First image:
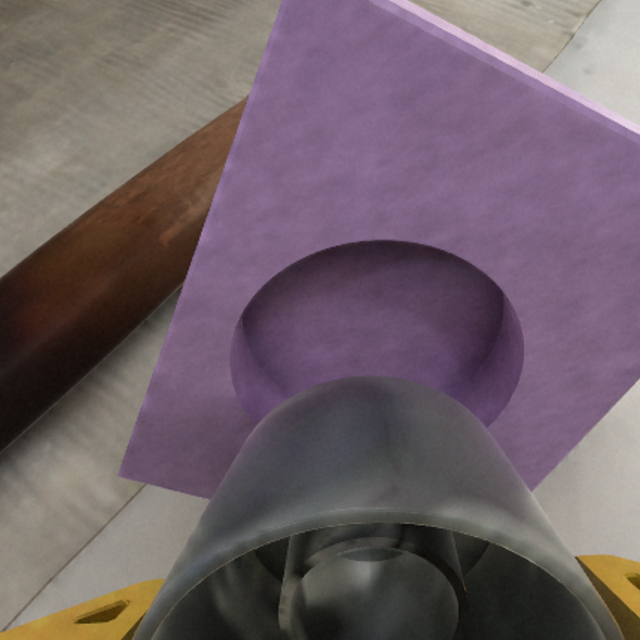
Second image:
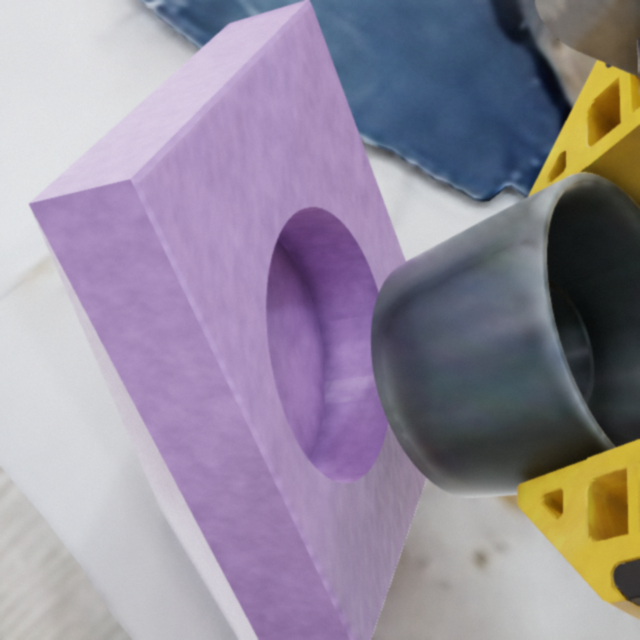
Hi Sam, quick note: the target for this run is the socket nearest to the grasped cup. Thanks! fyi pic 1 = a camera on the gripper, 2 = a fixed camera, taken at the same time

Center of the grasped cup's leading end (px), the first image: (369, 498)
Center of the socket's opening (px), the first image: (377, 371)
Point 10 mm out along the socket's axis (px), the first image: (380, 406)
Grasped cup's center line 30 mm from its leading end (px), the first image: (374, 631)
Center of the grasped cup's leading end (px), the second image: (445, 377)
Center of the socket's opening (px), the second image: (335, 343)
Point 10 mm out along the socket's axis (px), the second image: (379, 337)
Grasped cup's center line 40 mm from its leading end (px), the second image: (614, 328)
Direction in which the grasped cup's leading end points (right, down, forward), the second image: [-0.72, 0.26, 0.64]
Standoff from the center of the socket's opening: 18.9 mm
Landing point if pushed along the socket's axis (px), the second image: (364, 387)
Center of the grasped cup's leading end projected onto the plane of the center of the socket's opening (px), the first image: (365, 425)
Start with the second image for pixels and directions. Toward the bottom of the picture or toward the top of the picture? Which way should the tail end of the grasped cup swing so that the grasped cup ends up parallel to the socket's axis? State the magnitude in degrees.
Down, 8°
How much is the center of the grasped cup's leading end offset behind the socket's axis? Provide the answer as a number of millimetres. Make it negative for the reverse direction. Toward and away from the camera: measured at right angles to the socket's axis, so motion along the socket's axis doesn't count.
11.4
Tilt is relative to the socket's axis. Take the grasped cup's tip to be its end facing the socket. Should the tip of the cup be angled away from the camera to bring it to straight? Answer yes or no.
no
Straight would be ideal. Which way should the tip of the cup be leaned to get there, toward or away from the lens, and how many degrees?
Toward the lens, 15°
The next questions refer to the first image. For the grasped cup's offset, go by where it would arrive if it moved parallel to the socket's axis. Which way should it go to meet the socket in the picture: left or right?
Right
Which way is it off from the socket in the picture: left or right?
Left
